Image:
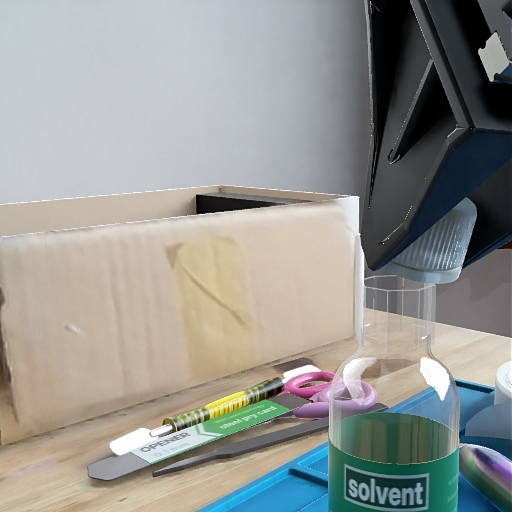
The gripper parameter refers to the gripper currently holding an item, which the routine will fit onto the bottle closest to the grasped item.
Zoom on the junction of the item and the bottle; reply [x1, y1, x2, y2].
[290, 170, 510, 390]
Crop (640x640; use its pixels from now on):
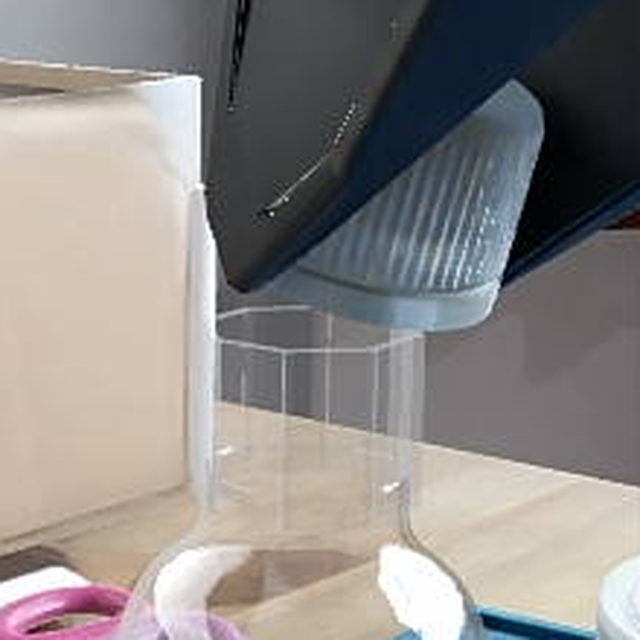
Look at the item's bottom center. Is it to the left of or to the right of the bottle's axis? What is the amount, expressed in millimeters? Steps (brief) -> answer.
Bottom at x=352, y=268, bottle at x=307, y=328
Gap along the axis ≈ 7.8 mm
Pushed straight on, it lands at x=351, y=335
Its miss has a component of 43.9 px to the right
Scale that way ≈ 8.86 px/mm
Offset = 43.9 / 8.86 = 5.0 mm
Answer: Right, 5.0 mm
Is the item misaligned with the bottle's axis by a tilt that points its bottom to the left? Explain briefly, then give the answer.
Bottom at x=352, y=268
10 mm back along its center line: x=375, y=187
If it were straight, that would be at x=354, y=181
The difference has a component of 21.0 px to the right
At about 9.1 px/mm, that's 21.0 / 9.1 = 2.3 mm
Its back end leans asin(2.3 / 10) = 13° that way, so its bottom points to the left
Answer: Yes
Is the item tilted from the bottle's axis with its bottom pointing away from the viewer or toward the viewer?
Away
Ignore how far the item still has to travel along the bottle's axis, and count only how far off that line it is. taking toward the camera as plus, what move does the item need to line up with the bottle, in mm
-3.6 mm
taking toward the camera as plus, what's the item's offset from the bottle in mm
+3.6 mm
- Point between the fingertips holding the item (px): x=331, y=185
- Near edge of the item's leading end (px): x=346, y=319
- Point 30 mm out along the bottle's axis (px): x=312, y=69
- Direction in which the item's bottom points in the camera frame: [-0.18, 0.91, 0.38]
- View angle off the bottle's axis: 78°
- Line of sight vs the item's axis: 70°
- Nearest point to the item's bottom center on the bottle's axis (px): x=308, y=262
